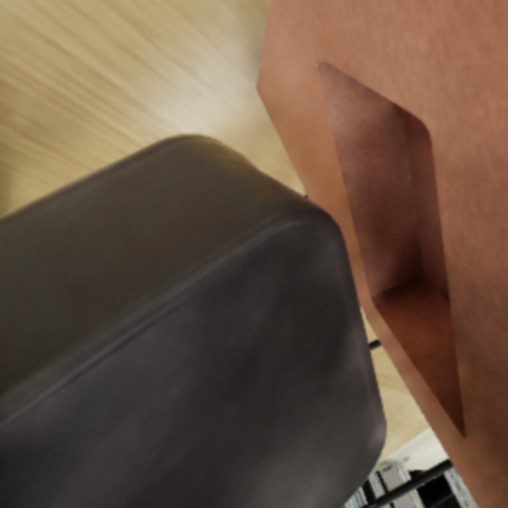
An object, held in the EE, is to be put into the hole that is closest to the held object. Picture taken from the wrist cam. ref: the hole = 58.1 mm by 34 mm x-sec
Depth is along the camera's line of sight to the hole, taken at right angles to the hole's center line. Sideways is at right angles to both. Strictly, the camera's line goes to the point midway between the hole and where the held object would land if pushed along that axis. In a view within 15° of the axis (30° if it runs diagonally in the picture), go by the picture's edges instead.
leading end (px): [311, 286]
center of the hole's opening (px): [389, 249]
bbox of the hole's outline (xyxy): [314, 56, 466, 449]
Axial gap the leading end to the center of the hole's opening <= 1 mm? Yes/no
no
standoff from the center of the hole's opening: 13.8 mm
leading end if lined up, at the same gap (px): [310, 283]
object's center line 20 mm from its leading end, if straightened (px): [184, 342]
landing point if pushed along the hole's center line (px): [390, 251]
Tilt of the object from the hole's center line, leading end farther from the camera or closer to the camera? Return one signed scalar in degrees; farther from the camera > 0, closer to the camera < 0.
14.6
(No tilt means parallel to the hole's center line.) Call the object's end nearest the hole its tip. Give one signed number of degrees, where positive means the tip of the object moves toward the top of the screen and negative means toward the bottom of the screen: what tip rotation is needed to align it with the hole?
-12.6
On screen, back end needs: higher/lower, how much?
Higher, 12.6°
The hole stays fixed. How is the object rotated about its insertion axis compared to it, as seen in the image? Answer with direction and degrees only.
clockwise 1.7 degrees
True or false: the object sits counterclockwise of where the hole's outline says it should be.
False.
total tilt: 19.2°
